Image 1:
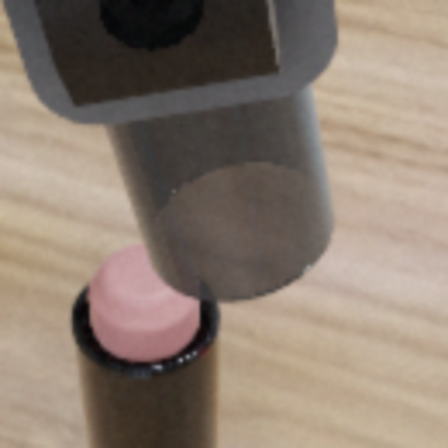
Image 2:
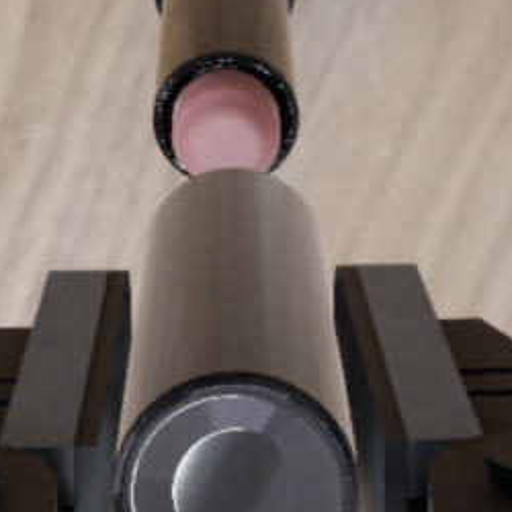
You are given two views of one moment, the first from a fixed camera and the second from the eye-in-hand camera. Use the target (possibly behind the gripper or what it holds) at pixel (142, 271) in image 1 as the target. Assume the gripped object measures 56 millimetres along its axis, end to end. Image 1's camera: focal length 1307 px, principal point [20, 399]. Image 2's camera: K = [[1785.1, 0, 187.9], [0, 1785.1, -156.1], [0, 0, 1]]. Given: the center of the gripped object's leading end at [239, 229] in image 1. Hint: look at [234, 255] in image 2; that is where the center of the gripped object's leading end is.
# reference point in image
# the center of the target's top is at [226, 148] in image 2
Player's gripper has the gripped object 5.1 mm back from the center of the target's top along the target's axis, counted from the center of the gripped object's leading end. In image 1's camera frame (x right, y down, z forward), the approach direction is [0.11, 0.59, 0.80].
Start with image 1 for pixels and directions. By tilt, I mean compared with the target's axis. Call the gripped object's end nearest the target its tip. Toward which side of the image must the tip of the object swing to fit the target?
Left
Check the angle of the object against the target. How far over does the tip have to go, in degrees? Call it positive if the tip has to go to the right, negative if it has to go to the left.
-10.9°
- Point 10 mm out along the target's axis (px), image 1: [138, 202]
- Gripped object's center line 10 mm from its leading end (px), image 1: [220, 156]
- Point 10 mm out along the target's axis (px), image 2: [226, 192]
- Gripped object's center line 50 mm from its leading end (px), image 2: [236, 460]
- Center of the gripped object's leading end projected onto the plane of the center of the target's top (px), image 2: [234, 232]
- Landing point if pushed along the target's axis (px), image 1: [238, 263]
